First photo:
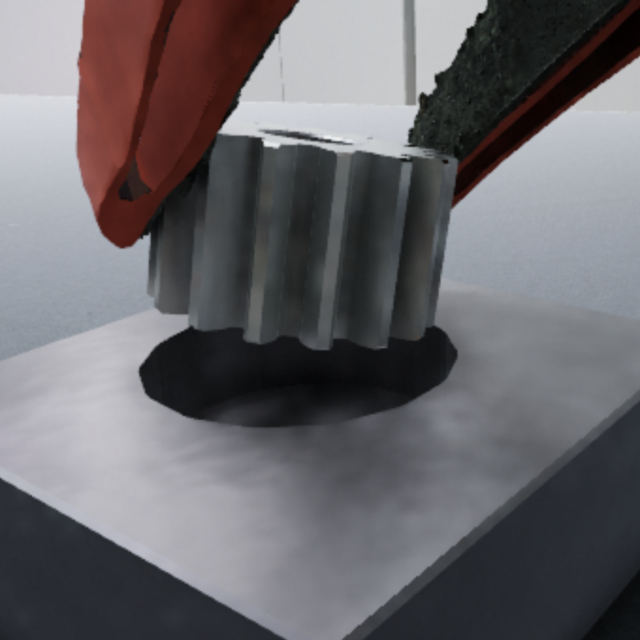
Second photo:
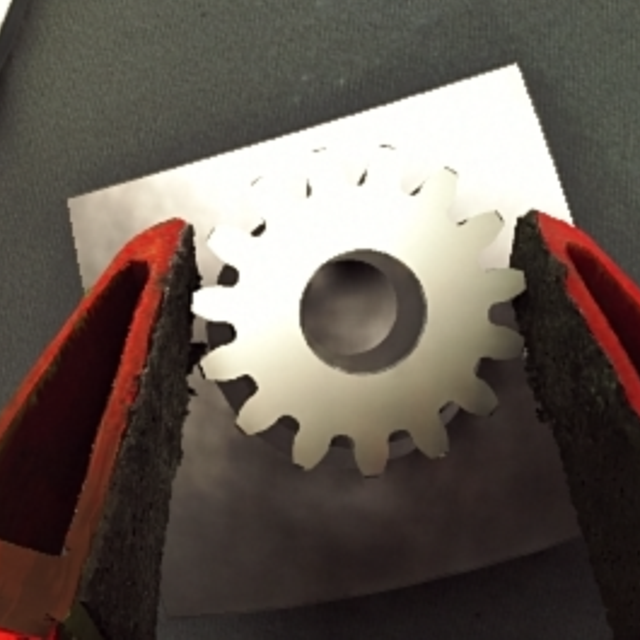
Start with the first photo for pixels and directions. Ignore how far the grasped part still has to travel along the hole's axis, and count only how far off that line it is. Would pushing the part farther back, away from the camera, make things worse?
Yes
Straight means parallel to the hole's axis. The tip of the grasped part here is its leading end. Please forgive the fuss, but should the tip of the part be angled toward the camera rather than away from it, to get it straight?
No
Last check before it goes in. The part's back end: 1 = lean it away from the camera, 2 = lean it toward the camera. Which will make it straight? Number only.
2
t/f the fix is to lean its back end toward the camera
true
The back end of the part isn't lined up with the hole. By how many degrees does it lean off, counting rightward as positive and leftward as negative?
+10°
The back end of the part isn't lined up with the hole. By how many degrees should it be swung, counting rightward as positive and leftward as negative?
-10°
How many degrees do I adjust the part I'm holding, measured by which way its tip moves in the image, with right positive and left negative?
10°
